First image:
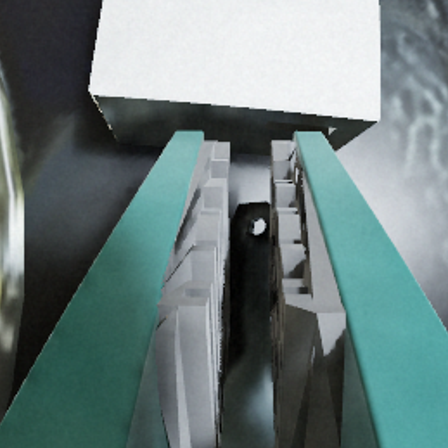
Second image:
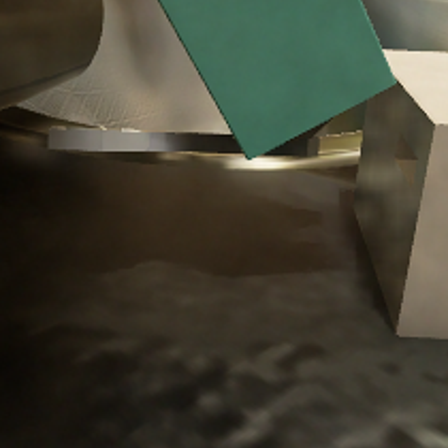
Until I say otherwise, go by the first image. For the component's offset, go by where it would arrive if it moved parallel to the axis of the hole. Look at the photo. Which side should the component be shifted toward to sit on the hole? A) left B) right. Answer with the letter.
B
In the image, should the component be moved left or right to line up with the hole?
Right
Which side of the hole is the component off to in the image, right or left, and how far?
Left, 5.8 mm
